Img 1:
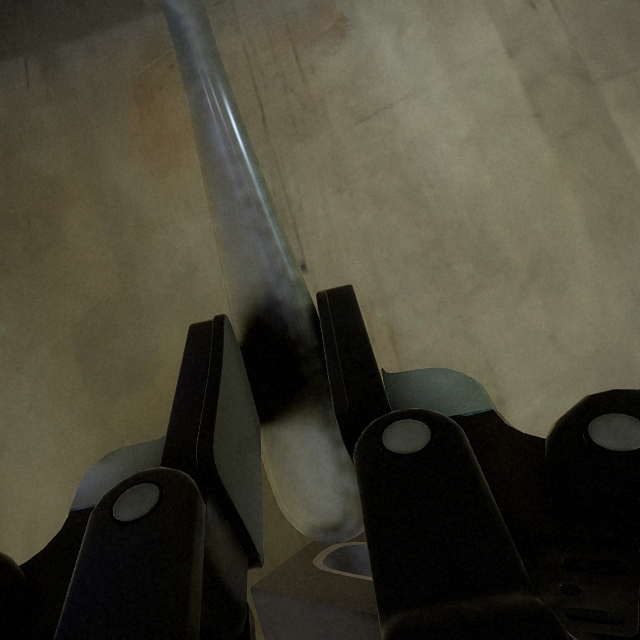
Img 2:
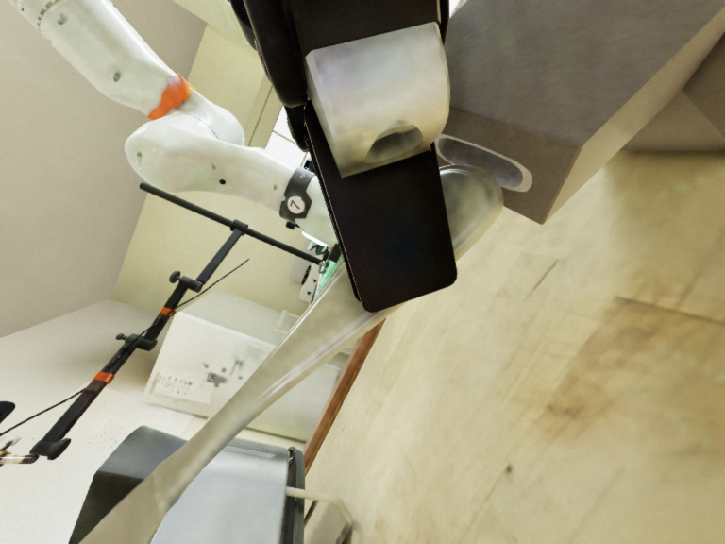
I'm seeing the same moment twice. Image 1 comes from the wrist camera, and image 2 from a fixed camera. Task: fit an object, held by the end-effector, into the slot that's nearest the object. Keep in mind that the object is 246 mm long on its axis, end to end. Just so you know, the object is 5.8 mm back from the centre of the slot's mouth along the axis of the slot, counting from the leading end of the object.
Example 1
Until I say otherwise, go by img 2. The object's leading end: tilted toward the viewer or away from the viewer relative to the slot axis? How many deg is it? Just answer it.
0 degrees
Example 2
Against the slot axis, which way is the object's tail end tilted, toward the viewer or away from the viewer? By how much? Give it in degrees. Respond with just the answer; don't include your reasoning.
0 degrees
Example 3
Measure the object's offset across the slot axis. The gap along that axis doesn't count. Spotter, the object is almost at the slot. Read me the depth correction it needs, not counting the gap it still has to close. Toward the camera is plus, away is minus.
-7.0 mm
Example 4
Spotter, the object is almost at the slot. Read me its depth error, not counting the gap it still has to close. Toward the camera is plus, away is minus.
+7.0 mm
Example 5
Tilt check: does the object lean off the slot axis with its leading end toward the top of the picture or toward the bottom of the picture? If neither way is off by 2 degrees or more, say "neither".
neither
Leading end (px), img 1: [334, 540]
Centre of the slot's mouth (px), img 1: [385, 561]
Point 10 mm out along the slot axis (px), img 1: [369, 507]
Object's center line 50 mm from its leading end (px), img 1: [255, 267]
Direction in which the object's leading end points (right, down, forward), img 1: [0.28, 0.96, 0.03]
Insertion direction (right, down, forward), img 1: [0.28, 0.96, 0.03]
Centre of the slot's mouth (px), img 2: [475, 161]
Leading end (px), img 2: [480, 172]
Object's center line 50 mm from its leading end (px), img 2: [342, 312]
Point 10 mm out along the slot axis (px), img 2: [450, 186]
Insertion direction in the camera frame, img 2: [0.71, -0.70, -0.02]
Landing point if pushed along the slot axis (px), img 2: [497, 156]
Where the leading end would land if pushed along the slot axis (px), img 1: [343, 570]
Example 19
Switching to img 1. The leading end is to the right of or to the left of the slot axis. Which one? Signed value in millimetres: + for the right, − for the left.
-7.5
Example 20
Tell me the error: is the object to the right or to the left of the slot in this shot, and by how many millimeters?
To the left, 7.5 millimeters
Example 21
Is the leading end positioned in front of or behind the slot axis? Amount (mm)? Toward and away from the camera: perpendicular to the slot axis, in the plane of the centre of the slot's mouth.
Behind, 1.4 mm
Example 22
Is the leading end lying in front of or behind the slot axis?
Behind
